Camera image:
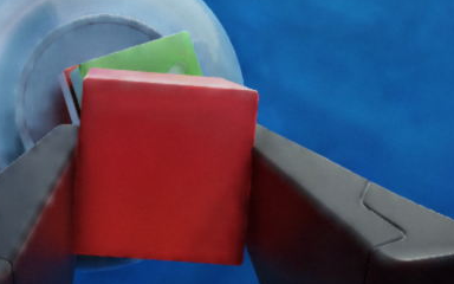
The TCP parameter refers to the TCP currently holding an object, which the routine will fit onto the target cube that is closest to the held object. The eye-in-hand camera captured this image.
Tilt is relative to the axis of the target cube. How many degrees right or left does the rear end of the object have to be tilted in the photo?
8° right.
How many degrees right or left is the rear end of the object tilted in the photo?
8° left.
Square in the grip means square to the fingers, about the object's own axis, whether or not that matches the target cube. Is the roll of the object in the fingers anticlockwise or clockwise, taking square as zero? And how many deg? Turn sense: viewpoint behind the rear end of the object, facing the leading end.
6° clockwise
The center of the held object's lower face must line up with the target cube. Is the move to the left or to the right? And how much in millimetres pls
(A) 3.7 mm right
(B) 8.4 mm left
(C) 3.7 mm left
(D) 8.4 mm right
A
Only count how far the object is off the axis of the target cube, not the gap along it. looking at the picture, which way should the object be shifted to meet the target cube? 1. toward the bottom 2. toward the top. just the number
2
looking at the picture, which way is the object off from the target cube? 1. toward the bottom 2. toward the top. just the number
1
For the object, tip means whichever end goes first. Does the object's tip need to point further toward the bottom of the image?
Yes
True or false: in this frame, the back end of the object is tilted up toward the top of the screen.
False
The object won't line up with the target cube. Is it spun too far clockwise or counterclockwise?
It's spun 22° too far clockwise.
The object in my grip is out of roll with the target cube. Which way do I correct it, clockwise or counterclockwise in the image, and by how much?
Counterclockwise, by 22°.
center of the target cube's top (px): [153, 104]
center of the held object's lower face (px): [150, 140]
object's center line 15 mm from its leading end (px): [156, 154]
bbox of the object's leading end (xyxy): [78, 67, 223, 212]
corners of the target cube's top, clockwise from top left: [77, 64], [188, 29], [227, 142], [116, 183]
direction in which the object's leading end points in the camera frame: [-0.02, -0.05, 1.00]
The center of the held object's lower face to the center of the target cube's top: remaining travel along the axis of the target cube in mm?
Hard to tell from nearly end-on: about 6 to 21 mm. A side view would settle it.
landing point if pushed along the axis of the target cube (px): [138, 138]
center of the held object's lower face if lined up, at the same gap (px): [167, 102]
